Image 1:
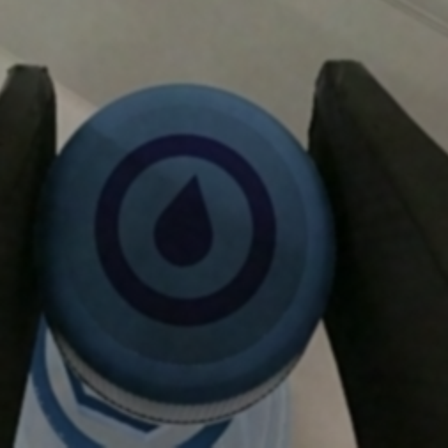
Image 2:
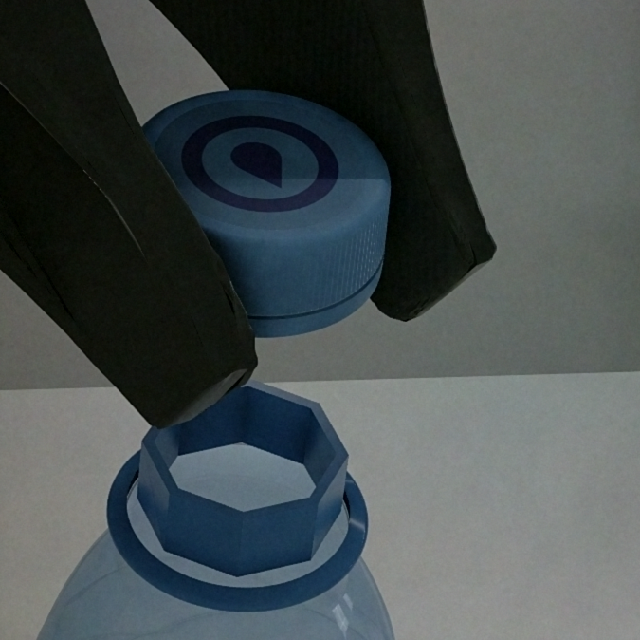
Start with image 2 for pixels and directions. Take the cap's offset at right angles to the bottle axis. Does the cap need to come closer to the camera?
No.

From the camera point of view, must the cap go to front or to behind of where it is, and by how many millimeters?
To behind, 2.0 mm

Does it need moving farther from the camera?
Yes.

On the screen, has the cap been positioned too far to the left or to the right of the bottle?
It has been positioned too far to the left.

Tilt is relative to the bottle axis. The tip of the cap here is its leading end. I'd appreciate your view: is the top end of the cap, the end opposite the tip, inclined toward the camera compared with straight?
No
